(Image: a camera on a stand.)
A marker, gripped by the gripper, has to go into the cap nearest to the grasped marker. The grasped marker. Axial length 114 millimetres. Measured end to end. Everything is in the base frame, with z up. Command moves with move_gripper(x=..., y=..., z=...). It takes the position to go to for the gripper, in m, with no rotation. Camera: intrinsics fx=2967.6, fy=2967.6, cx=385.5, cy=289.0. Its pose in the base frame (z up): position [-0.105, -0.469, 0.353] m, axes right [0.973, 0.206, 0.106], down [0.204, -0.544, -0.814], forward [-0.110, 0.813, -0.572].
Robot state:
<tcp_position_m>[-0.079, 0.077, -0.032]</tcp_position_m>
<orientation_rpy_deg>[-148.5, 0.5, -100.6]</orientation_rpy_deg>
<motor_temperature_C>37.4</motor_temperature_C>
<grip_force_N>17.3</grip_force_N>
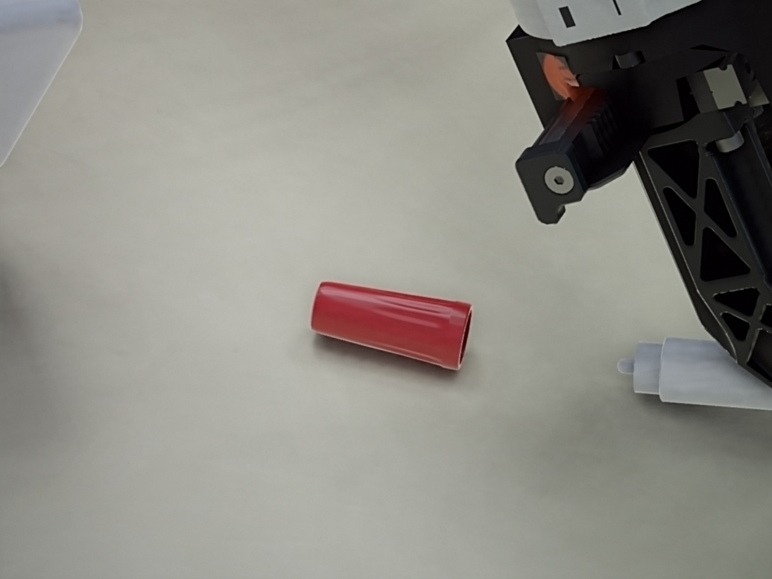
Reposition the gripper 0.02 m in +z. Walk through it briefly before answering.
Now at [-0.079, 0.077, -0.032]
Move by [0.000, 0.000, 0.020]
x: -0.079 + 0.000 = -0.079
y: 0.077 + 0.000 = 0.077
z: -0.032 + 0.020 = -0.012
Answer: move_gripper(x=-0.079, y=0.077, z=-0.012)
